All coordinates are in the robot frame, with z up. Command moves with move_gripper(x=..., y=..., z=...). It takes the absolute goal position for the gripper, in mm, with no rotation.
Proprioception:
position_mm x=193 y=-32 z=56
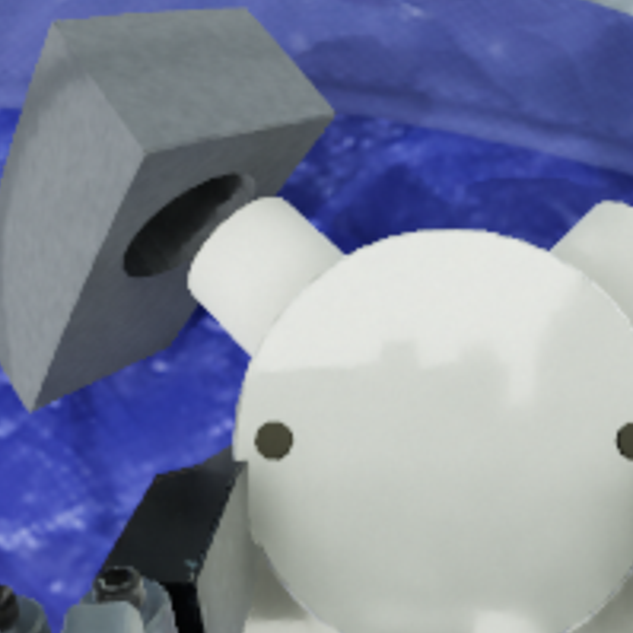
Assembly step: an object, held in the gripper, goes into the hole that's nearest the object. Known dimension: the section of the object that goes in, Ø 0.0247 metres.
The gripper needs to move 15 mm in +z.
move_gripper(x=193, y=-32, z=71)
